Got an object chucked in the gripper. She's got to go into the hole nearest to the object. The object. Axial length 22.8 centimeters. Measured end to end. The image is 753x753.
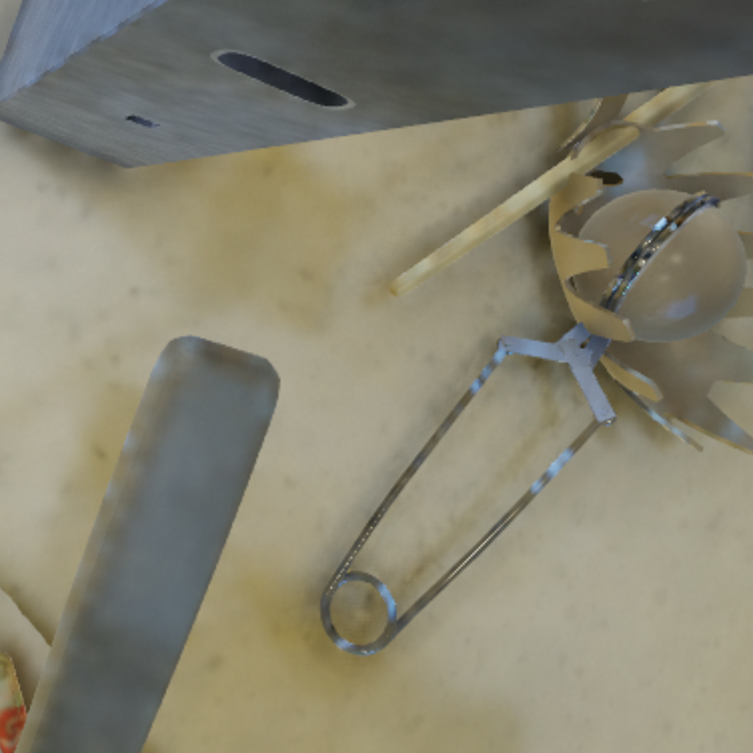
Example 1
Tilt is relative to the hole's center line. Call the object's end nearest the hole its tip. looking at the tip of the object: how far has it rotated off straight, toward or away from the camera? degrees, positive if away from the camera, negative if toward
-9°

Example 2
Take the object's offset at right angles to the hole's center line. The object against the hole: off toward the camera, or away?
toward the camera

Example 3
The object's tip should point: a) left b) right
a

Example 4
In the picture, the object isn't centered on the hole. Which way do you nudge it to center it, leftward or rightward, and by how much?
Leftward, 3.2 mm

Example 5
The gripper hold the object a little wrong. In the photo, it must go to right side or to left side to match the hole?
Left side
